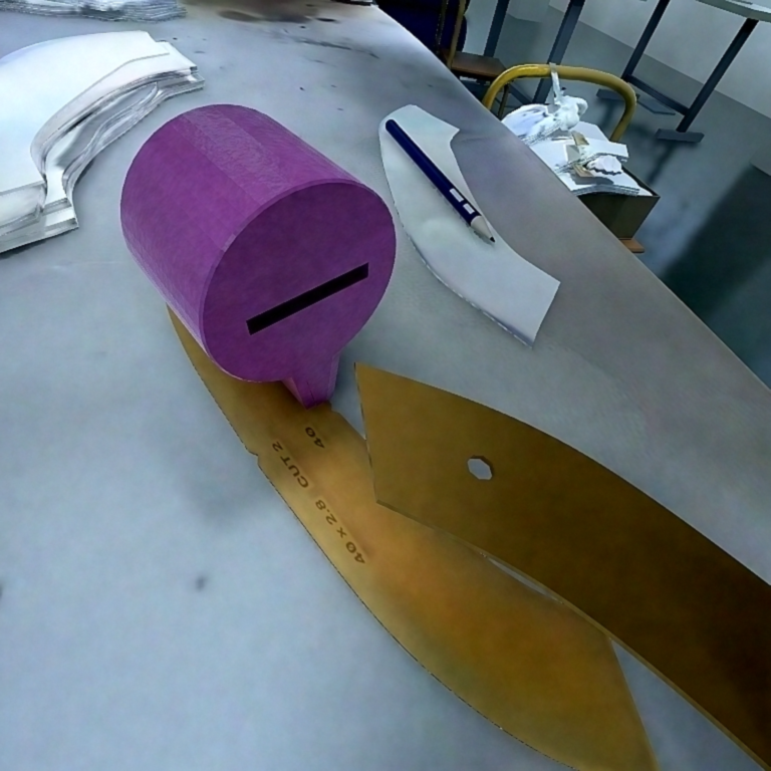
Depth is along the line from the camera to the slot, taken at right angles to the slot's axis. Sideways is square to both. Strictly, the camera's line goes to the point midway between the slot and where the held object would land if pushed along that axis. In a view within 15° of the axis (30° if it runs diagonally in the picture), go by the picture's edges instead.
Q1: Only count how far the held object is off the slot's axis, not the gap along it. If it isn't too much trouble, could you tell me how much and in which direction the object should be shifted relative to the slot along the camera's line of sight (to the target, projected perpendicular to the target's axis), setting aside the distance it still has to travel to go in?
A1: 4.6 mm away from the camera

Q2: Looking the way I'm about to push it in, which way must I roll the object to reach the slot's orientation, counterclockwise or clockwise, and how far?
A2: Counterclockwise, 12°.

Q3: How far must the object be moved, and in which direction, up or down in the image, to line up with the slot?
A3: 3.9 mm up
